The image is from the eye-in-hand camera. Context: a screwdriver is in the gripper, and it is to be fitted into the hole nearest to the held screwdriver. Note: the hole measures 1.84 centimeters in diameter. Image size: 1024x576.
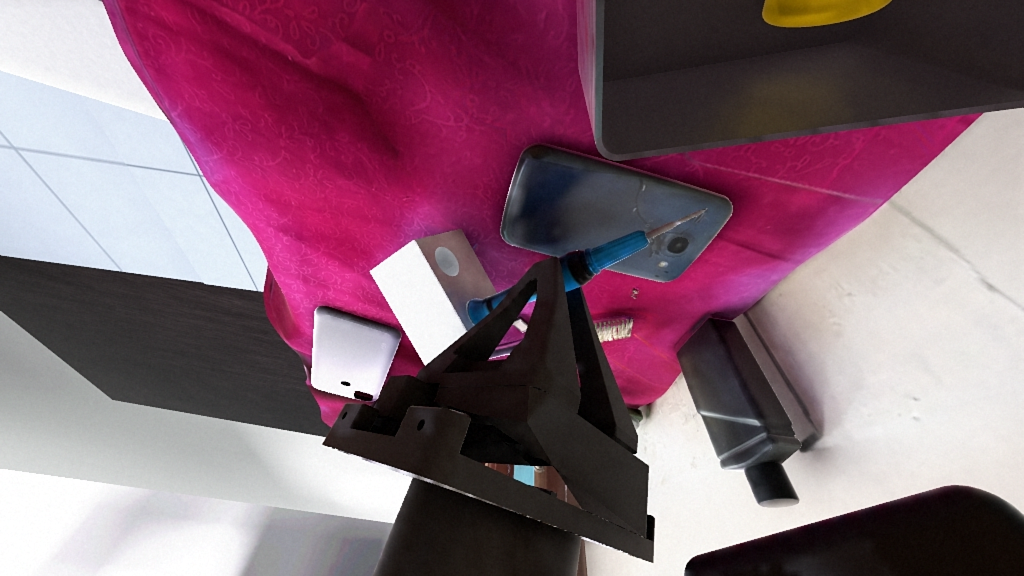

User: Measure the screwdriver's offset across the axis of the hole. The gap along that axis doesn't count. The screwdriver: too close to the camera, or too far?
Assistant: Too close
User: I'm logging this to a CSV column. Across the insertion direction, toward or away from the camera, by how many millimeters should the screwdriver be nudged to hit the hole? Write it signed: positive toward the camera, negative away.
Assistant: -1.7
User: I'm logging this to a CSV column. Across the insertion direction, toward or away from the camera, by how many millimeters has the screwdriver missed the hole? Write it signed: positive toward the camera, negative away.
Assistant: 1.7
